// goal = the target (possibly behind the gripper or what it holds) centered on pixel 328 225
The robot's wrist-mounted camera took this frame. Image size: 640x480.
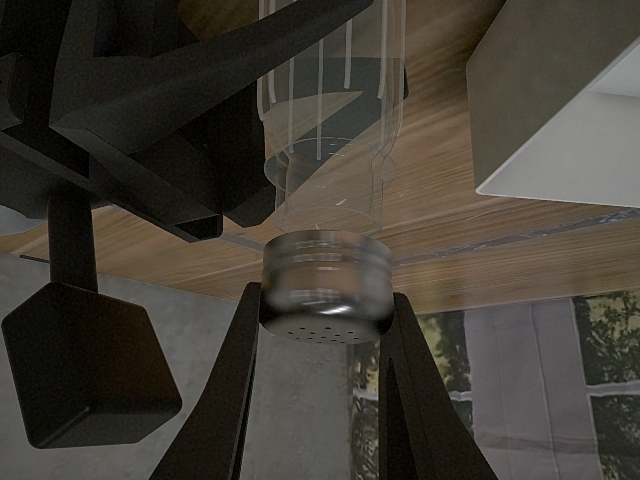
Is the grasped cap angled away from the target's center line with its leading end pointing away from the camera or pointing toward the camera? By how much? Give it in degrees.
Away, 5°
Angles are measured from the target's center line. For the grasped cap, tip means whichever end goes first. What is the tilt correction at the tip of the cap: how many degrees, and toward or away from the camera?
5° toward the camera
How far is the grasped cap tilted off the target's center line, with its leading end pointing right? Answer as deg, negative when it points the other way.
1
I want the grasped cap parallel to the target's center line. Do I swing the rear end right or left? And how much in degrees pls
Right, 1°
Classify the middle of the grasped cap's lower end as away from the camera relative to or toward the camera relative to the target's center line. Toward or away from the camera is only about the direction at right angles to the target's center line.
Toward
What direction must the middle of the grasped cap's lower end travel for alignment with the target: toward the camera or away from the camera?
Away
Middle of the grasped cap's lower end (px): (327, 255)
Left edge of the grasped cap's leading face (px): (263, 252)
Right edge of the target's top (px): (383, 226)
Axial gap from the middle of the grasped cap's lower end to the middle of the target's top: 10.4 mm
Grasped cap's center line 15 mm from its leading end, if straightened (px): (326, 313)
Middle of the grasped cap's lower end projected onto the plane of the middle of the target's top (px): (328, 218)
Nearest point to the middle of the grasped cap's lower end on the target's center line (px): (327, 261)
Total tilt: 5°
